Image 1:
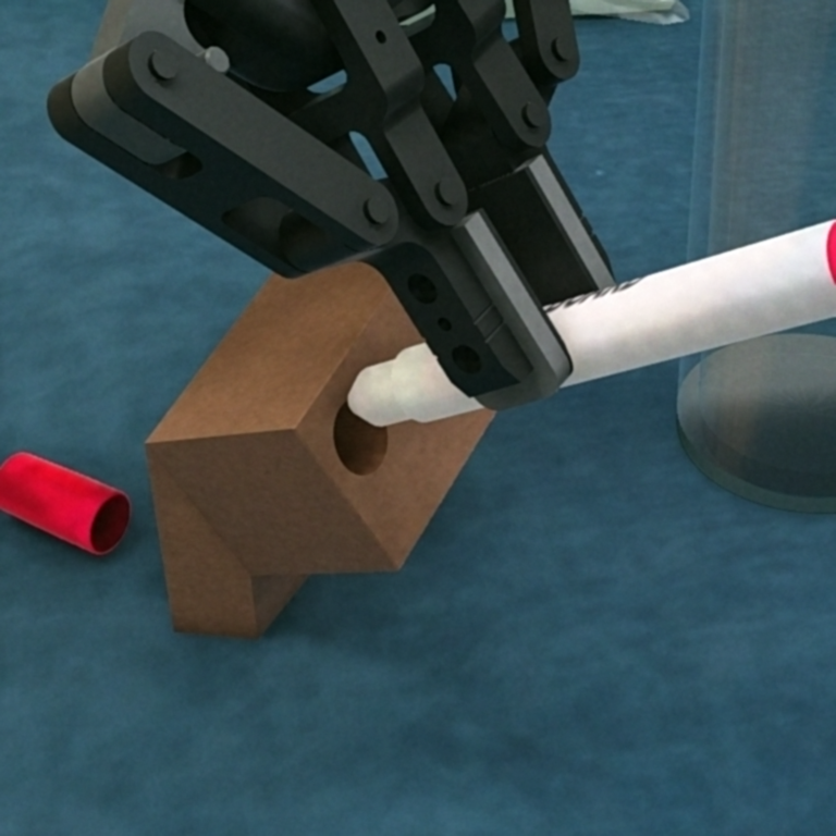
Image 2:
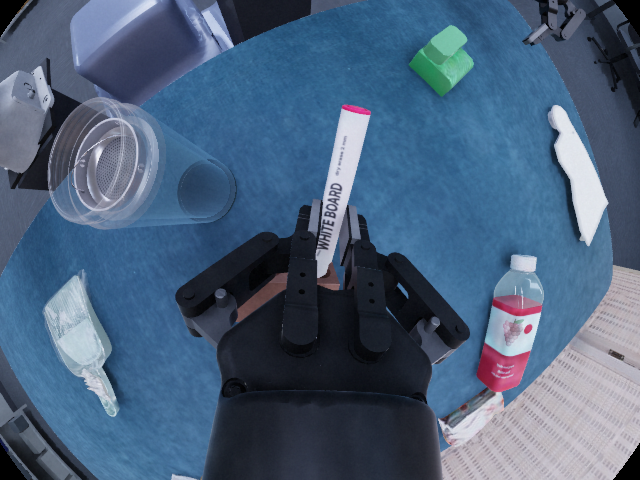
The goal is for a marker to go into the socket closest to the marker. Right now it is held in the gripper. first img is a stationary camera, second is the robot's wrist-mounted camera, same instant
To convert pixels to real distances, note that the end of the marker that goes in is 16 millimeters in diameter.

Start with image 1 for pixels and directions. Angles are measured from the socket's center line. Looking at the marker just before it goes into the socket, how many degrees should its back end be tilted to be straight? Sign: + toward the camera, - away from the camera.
-3°
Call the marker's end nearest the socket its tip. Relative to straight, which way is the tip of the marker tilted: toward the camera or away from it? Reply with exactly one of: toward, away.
away
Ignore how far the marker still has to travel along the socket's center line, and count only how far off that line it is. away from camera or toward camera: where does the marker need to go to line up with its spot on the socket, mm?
away from camera, 1.0 mm
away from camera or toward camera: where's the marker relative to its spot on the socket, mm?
toward camera, 1.0 mm
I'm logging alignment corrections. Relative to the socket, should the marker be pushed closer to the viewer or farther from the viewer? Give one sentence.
It should be pushed farther from the viewer.
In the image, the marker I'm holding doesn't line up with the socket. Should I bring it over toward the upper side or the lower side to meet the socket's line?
lower
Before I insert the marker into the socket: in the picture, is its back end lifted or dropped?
Lifted
